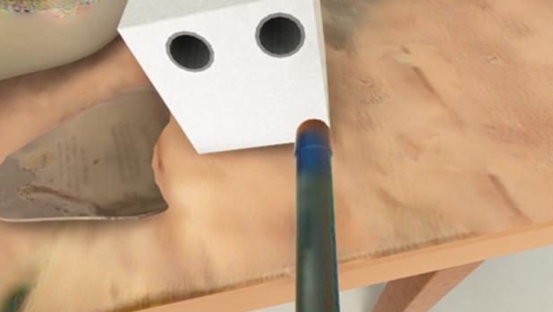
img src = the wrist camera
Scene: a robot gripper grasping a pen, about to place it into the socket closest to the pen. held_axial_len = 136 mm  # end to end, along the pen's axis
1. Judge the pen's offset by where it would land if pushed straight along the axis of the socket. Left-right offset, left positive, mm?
-8.4 mm

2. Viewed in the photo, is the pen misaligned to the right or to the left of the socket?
Right

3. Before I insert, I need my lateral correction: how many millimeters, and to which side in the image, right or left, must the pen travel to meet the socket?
8.4 mm, left

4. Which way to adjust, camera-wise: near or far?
Near.

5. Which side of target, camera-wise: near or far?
Far.
